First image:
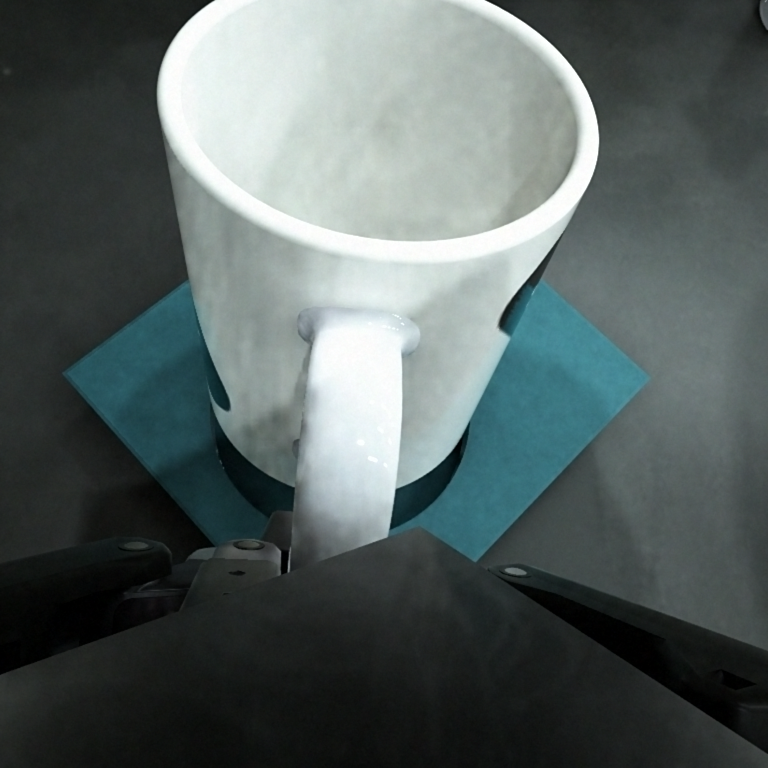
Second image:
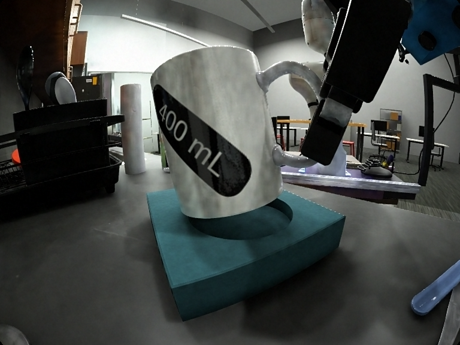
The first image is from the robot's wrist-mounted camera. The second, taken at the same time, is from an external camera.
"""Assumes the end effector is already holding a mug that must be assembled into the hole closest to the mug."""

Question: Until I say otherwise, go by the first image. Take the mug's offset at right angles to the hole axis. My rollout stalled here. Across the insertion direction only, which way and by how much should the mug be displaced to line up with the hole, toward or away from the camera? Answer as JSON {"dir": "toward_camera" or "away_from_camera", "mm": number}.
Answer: {"dir": "toward_camera", "mm": 7.1}
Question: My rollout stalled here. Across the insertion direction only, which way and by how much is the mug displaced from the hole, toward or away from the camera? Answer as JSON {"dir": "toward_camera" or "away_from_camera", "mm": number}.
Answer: {"dir": "away_from_camera", "mm": 7.1}
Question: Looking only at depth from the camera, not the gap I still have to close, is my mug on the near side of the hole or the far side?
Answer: It's on the far side.
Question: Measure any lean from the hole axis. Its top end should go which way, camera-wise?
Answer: Toward the camera.
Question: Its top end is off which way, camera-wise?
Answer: Away from the camera.
